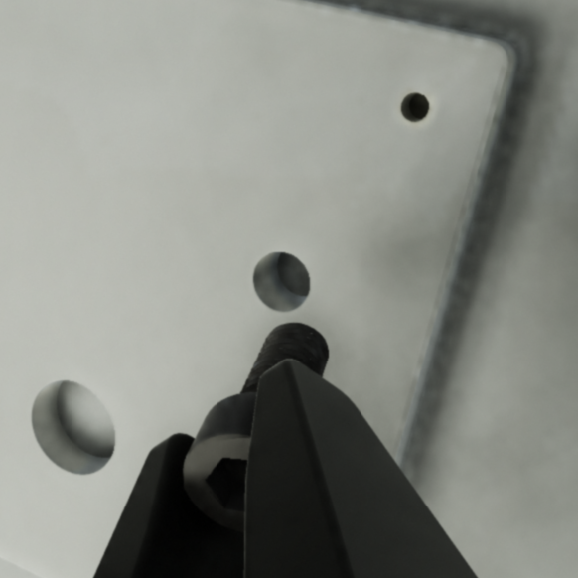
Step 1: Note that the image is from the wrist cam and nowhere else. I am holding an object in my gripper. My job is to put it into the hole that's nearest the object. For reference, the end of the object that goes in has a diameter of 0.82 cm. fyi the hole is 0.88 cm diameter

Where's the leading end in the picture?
(297, 348)
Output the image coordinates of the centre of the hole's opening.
(281, 281)
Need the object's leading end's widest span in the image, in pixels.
65
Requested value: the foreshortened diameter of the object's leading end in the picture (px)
55
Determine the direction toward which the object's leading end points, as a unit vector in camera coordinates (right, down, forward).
[0.25, -0.47, 0.84]
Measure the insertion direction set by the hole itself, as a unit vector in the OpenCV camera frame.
[0.41, -0.25, 0.87]
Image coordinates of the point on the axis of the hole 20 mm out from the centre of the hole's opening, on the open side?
(222, 315)
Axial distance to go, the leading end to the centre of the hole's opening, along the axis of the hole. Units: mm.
18.4 mm
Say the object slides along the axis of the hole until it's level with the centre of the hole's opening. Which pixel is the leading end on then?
(342, 313)
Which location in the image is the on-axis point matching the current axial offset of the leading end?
(228, 312)
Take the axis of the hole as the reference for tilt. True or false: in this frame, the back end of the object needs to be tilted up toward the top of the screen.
True
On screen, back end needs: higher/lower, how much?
Higher, 13°
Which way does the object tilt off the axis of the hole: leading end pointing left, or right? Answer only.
Left
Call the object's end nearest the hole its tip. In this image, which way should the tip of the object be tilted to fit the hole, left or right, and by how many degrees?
Right, 9 degrees
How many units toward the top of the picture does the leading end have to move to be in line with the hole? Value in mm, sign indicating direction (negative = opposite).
3.7
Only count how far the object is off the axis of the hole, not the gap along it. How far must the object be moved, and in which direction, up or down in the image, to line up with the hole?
3.7 mm up
